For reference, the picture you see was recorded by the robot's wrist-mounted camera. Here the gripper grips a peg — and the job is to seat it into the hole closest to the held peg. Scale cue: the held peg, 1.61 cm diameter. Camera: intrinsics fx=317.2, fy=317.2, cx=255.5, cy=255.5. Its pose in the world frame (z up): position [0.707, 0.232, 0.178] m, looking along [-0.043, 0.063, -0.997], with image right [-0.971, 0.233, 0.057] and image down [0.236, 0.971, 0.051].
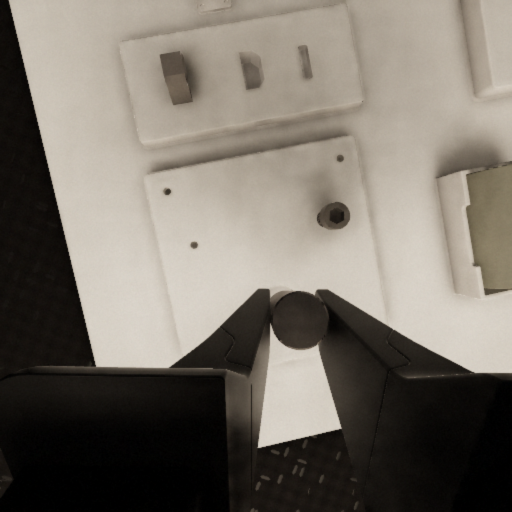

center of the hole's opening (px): (279, 300)
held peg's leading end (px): (285, 309)
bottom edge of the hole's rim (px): (279, 317)
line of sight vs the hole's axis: 13.3 degrees
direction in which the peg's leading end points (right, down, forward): [0.01, 0.10, 0.99]
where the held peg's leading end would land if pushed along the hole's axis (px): (277, 296)
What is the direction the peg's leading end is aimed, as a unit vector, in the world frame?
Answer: [-0.03, 0.17, -0.99]
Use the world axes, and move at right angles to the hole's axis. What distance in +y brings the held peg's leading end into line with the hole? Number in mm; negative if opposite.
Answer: 2
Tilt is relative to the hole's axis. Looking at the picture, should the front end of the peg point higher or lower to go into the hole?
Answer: higher
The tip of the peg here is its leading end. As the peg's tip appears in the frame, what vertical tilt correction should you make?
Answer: Tip tilted up
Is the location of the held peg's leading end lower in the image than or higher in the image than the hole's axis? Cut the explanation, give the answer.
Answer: higher
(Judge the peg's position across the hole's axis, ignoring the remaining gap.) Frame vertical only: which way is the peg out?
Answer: Toward the top
